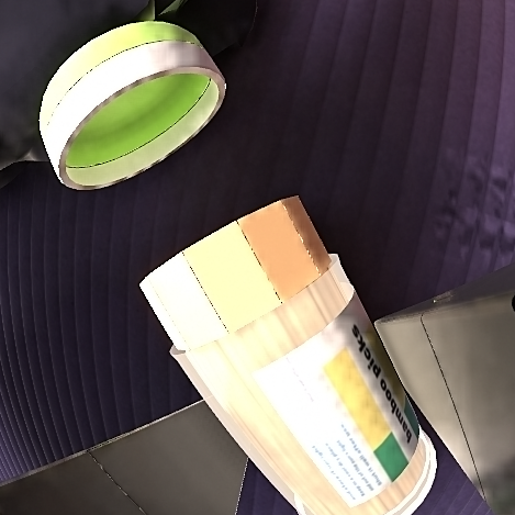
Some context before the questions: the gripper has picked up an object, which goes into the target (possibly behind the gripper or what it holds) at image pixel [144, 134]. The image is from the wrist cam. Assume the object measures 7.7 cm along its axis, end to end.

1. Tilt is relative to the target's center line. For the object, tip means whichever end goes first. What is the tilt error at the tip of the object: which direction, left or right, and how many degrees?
Right, 3.5°

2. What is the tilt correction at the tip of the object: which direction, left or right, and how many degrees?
Left, 3.5°

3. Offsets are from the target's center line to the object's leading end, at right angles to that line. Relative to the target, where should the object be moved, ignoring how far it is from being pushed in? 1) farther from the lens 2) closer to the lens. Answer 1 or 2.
1

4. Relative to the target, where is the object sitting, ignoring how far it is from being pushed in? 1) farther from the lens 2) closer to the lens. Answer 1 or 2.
2

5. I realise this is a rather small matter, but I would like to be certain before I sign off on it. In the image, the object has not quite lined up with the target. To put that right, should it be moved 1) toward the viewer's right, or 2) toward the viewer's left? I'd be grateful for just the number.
2

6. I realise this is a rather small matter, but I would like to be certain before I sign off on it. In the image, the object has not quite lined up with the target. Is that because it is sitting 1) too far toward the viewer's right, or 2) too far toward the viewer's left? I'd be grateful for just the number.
1
